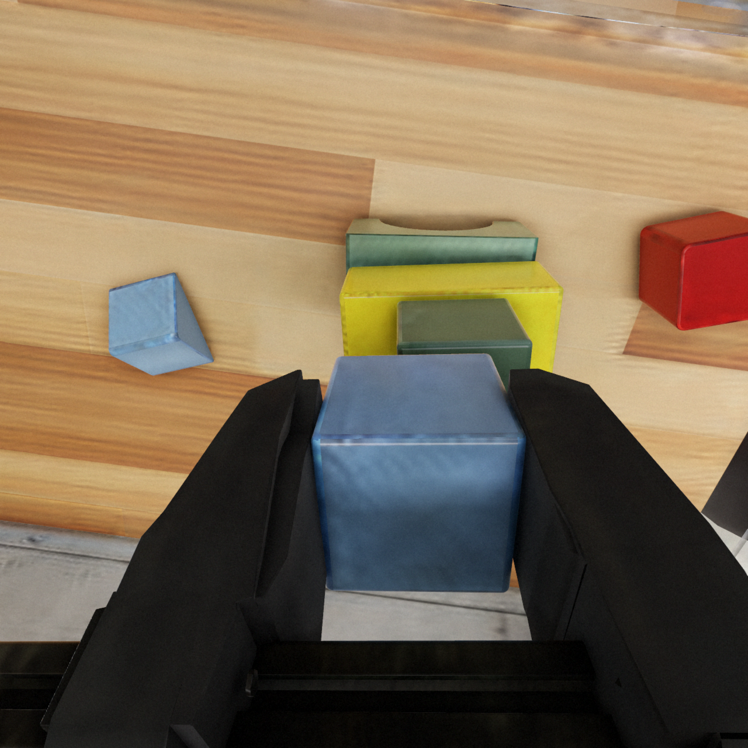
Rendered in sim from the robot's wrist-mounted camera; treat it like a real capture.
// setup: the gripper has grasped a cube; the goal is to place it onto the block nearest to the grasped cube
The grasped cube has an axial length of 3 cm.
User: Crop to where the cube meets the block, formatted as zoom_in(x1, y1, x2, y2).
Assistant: zoom_in(250, 220, 620, 590)
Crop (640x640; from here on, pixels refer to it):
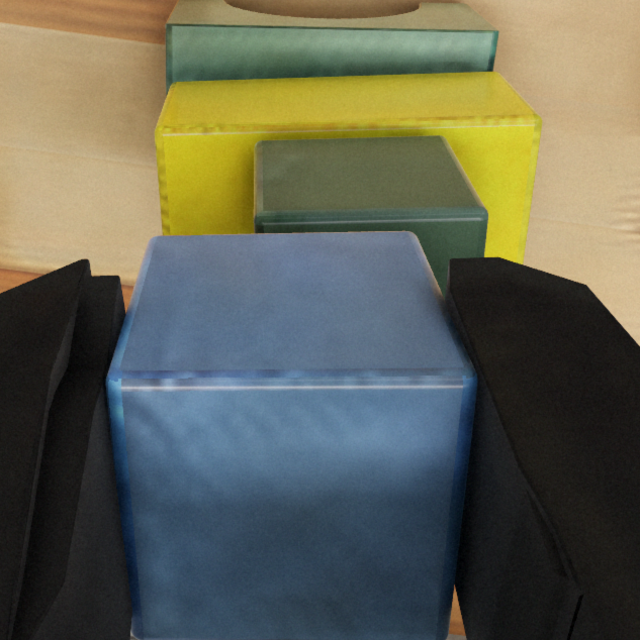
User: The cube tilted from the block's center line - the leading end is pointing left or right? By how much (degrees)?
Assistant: Left, 1 deg
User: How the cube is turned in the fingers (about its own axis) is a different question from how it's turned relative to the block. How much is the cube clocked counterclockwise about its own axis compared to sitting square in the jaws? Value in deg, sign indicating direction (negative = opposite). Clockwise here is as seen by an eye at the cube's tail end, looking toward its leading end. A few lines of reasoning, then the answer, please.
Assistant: Across its leading end, its midline runs from [155, 345] to [408, 344]
Square in the fingers, that would run from [155, 348] to [408, 340]
So it's rolled about 2° clockwise
=> -2
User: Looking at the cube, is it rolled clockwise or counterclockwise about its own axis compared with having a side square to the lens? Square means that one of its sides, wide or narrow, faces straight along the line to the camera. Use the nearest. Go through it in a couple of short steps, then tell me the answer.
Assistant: Across its leading end, its midline runs from [155, 345] to [408, 344]
Square to the camera, that would run from [155, 350] to [408, 338]
So it's rolled about 3° clockwise
=> Clockwise
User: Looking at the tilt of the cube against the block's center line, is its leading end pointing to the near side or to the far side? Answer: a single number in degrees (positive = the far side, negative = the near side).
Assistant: 3
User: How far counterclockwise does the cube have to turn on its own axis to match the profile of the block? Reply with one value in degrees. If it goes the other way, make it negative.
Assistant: 1
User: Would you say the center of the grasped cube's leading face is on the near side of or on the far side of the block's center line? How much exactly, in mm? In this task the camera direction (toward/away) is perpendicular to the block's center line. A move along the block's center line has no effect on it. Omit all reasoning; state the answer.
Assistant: Near side, 5.8 mm
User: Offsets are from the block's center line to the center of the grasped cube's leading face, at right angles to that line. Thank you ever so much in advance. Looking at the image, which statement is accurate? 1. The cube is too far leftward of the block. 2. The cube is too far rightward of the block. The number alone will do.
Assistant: 1
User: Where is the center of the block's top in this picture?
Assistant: [367, 315]
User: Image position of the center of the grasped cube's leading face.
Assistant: [280, 344]
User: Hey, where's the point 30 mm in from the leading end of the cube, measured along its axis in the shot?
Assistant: [290, 523]
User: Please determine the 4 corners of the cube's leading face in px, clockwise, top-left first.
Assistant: [147, 231], [416, 227], [401, 447], [162, 447]
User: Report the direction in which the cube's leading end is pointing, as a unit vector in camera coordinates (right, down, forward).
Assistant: [0.04, -0.41, 0.91]
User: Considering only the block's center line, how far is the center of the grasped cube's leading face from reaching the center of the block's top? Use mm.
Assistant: 14.1 mm
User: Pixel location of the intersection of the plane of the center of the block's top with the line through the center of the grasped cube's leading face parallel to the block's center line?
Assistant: [278, 286]
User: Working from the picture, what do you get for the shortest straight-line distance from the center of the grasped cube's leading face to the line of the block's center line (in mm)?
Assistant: 12.4 mm
